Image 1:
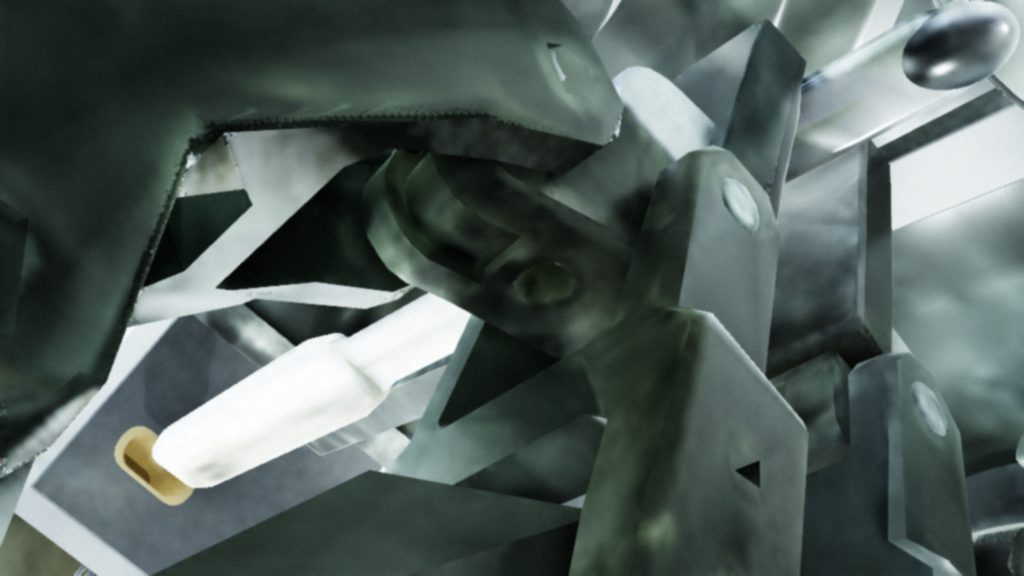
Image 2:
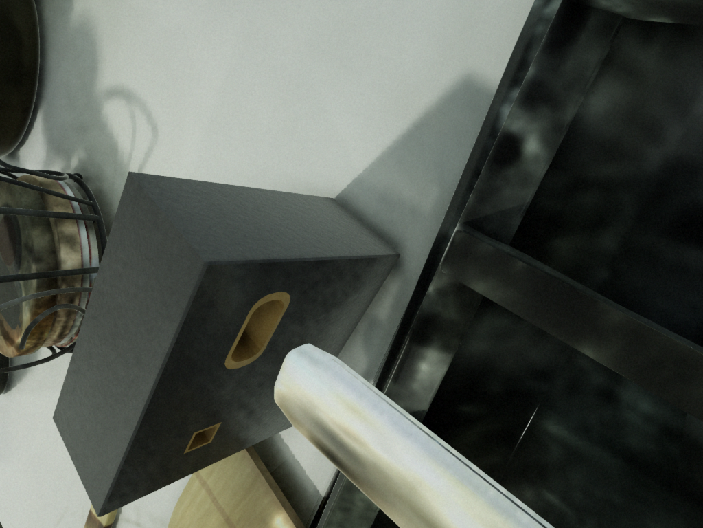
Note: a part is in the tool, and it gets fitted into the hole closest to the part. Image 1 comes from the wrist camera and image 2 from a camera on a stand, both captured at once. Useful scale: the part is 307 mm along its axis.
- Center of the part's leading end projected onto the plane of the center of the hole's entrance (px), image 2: (257, 332)
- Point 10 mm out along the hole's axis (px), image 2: (280, 359)
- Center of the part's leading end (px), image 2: (287, 368)
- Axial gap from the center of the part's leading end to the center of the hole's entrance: 12.9 mm
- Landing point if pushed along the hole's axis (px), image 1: (157, 466)
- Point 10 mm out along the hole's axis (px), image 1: (173, 463)
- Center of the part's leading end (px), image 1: (178, 463)

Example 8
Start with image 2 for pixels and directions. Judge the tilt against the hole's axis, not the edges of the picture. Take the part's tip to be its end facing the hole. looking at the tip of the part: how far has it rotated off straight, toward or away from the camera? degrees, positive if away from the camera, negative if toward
+3°

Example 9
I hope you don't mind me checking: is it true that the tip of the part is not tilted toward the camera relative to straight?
Yes
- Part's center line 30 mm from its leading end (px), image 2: (386, 451)

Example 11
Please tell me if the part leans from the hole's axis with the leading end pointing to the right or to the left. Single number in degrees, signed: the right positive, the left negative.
-9

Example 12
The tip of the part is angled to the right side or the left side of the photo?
It is angled to the left side.
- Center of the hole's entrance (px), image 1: (157, 465)

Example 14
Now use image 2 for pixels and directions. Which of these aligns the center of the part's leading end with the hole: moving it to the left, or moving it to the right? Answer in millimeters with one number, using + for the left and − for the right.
-0.2

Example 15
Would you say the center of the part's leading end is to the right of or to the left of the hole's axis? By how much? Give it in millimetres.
Left, 0.2 mm
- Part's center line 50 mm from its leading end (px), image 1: (258, 419)

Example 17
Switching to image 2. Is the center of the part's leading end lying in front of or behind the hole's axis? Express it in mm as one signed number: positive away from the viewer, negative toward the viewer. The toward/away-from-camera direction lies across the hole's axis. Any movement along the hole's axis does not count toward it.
0.0
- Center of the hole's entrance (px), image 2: (257, 331)

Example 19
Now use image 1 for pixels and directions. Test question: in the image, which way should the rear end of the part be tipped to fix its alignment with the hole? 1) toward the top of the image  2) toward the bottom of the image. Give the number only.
2

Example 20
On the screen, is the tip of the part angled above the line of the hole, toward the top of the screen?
No
